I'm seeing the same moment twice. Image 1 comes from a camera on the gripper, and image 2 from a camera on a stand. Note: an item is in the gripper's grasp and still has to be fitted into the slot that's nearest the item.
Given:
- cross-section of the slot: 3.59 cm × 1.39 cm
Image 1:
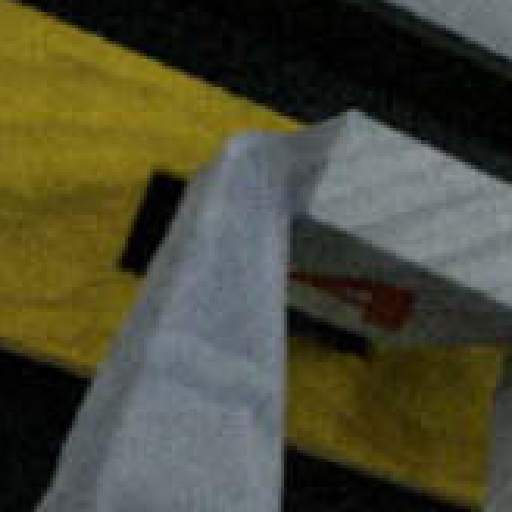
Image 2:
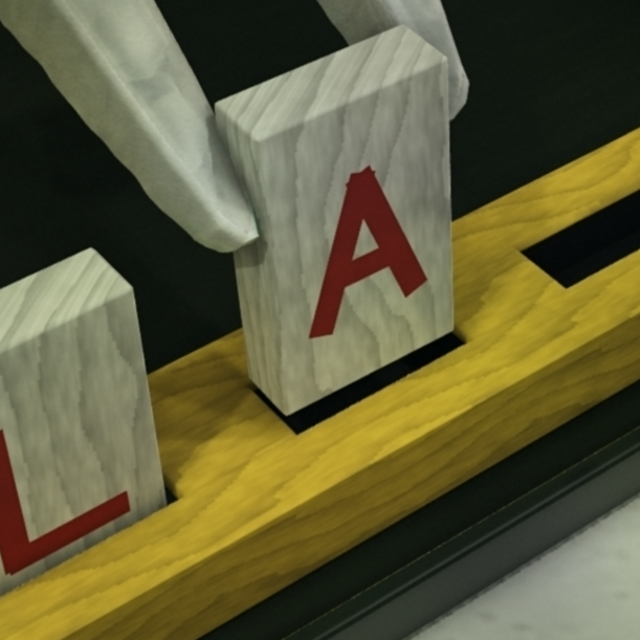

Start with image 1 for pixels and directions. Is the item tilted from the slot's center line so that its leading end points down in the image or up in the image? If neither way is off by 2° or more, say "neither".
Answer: neither

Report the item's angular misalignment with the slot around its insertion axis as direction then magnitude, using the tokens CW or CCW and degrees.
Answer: CW 2

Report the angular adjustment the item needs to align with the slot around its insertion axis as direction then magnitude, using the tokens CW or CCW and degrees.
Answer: CCW 2

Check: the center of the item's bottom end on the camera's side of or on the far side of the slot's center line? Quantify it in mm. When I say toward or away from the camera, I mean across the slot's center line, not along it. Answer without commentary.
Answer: 2.9 mm to the far side
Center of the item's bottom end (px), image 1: (295, 259)
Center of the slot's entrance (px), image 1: (264, 265)
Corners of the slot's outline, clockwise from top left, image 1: (154, 164), (401, 263), (368, 362), (115, 268)
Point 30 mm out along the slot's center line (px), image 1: (341, 249)
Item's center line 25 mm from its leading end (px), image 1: (364, 248)
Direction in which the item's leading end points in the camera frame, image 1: [-0.46, 0.11, 0.88]
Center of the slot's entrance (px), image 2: (360, 362)
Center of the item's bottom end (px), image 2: (353, 355)
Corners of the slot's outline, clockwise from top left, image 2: (247, 385), (419, 296), (470, 339), (296, 434)
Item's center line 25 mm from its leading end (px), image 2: (344, 240)
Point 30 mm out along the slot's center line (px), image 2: (353, 225)
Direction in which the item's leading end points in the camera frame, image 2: [0.02, 0.74, 0.67]
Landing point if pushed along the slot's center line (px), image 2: (354, 373)
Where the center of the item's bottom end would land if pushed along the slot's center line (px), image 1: (284, 261)

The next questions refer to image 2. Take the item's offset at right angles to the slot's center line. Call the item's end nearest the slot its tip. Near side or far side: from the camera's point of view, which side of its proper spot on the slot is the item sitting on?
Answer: Near side

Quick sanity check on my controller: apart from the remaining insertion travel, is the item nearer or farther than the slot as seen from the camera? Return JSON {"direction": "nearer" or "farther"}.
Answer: {"direction": "nearer"}

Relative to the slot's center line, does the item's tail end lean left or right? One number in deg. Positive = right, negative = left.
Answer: -1
